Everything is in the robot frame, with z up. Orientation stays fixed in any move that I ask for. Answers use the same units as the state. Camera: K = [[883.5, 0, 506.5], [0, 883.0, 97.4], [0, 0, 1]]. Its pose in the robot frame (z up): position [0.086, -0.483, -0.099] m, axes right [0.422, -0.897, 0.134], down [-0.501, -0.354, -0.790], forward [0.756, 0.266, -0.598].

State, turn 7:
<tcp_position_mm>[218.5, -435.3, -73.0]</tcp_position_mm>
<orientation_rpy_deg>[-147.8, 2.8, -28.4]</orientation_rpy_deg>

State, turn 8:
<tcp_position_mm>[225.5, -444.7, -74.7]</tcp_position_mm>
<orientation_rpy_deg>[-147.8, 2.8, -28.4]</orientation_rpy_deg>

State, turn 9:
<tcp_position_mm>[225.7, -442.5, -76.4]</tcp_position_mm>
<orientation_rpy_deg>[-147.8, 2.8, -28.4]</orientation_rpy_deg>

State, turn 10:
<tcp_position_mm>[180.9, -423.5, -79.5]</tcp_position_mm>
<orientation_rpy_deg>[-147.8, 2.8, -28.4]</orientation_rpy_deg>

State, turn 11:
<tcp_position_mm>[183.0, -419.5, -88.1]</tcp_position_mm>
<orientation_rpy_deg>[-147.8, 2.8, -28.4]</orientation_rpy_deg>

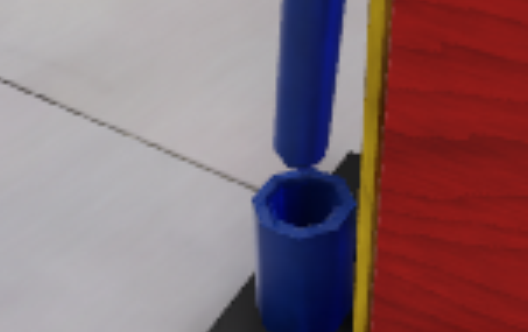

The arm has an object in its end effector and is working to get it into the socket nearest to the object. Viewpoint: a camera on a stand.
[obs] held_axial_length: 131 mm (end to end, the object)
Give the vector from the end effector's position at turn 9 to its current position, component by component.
[-42.7, 23.0, -11.7]
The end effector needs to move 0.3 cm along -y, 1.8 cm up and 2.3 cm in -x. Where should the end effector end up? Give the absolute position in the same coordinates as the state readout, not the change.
[160.0, -422.5, -70.1]
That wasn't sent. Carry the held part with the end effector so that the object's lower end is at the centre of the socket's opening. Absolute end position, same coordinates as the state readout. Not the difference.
[186.6, -417.8, -102.6]
